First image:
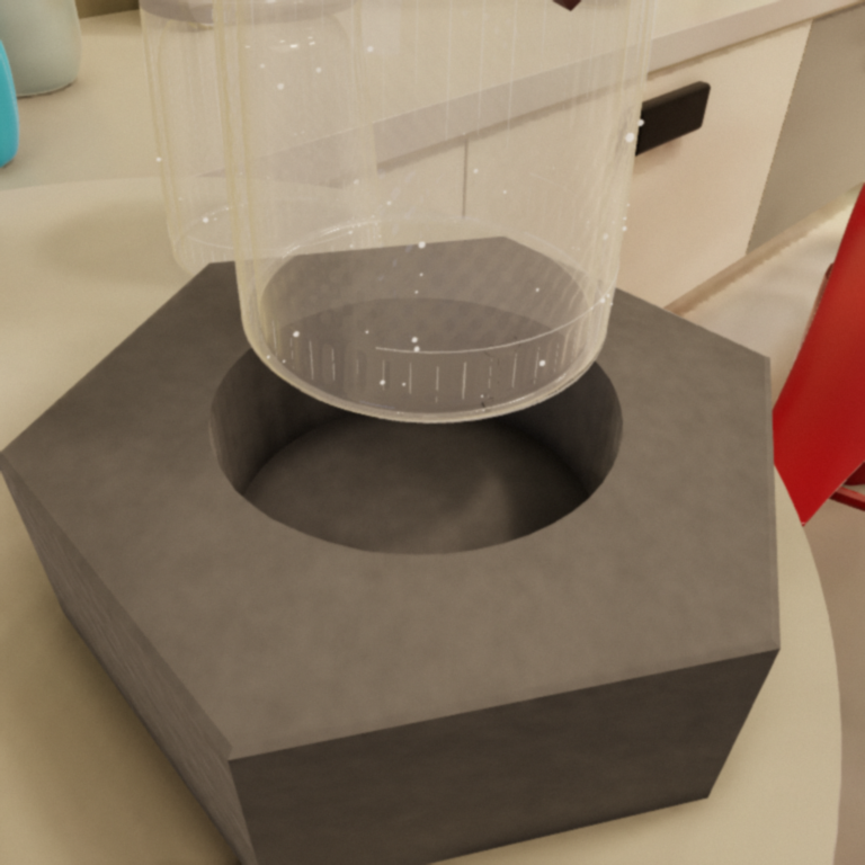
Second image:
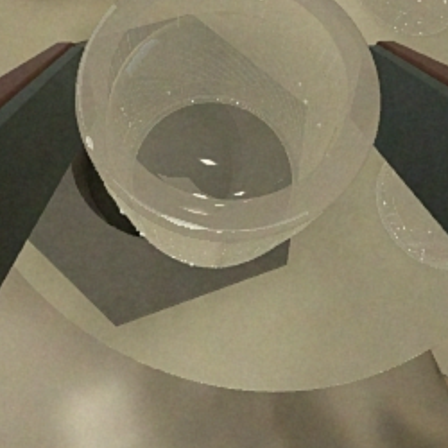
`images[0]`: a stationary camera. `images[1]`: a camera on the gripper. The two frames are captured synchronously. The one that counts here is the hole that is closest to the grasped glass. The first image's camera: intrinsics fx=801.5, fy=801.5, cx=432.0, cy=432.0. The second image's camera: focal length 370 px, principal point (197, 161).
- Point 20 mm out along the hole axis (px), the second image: (156, 138)
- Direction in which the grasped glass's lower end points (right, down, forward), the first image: [-0.03, 0.73, 0.68]
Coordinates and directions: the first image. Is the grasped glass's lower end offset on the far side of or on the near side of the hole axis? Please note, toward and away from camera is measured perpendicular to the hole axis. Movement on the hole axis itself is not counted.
Far side
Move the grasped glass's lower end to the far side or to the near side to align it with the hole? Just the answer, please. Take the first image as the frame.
Near side
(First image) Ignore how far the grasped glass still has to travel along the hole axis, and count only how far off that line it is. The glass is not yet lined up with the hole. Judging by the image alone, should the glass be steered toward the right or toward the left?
Toward the left
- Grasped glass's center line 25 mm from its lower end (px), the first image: (429, 201)
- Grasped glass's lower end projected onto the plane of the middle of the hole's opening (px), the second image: (210, 178)
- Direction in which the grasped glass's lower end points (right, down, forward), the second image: [0.00, 0.27, 0.96]
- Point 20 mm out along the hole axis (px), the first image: (417, 315)
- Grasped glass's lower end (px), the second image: (211, 176)
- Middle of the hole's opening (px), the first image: (417, 400)
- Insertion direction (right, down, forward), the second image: [-0.06, 0.26, 0.96]
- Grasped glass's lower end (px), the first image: (426, 304)
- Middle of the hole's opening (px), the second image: (158, 151)
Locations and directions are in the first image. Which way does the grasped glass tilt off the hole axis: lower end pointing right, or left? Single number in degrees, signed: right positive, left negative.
-1
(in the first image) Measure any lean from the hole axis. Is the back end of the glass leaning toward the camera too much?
Yes
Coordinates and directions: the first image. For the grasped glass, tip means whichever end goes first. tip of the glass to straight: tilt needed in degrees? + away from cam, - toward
-3°
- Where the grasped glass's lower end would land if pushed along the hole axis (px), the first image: (426, 325)
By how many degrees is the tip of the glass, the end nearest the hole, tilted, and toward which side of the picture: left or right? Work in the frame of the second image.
3° to the right
